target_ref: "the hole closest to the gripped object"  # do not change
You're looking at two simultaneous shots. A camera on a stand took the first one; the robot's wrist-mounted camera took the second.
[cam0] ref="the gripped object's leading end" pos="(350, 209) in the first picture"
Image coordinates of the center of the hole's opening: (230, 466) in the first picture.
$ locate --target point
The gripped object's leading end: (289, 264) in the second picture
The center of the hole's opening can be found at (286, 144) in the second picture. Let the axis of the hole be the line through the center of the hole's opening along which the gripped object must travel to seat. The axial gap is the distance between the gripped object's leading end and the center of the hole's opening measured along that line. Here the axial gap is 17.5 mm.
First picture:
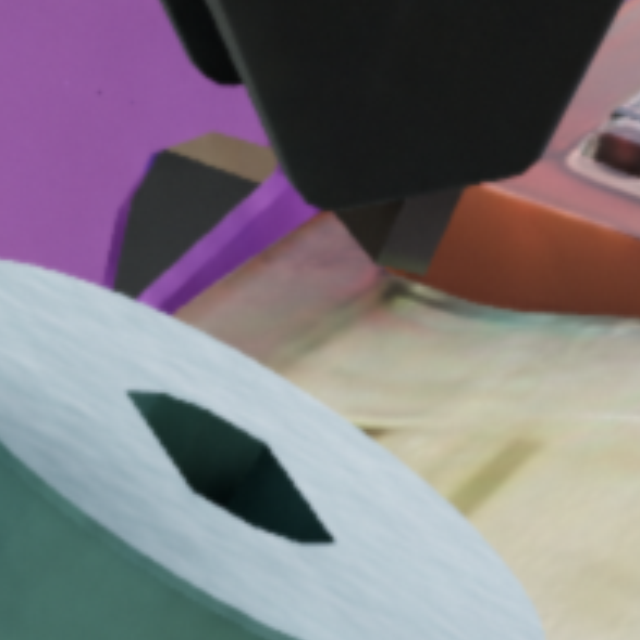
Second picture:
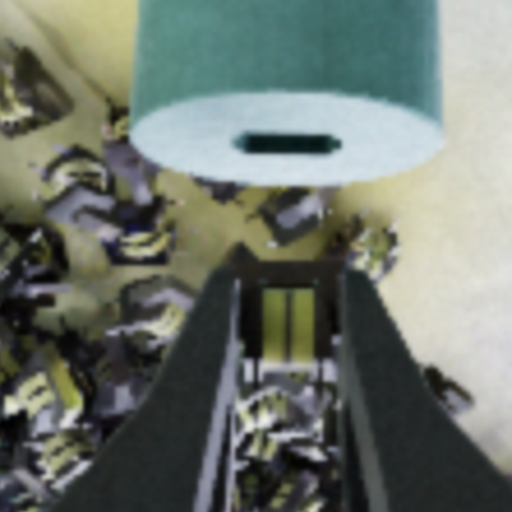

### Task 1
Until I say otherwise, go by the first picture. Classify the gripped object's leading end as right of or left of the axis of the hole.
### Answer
left
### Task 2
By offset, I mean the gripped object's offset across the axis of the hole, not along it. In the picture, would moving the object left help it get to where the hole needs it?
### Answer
No
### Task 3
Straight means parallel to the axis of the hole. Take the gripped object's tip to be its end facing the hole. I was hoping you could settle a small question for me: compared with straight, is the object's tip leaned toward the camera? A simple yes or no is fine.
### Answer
No
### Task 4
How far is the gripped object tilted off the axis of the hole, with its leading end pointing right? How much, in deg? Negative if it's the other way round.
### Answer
7
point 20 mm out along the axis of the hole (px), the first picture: (401, 191)
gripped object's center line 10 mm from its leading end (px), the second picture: (288, 337)
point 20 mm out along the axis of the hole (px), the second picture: (283, 285)
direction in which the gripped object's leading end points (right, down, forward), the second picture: [-0.01, -0.86, 0.50]
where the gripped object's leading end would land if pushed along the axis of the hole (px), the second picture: (292, 140)
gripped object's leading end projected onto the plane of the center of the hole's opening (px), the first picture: (200, 451)
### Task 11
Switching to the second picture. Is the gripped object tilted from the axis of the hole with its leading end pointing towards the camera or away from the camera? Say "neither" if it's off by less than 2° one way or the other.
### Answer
away
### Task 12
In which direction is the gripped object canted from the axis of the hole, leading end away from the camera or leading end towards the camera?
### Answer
away
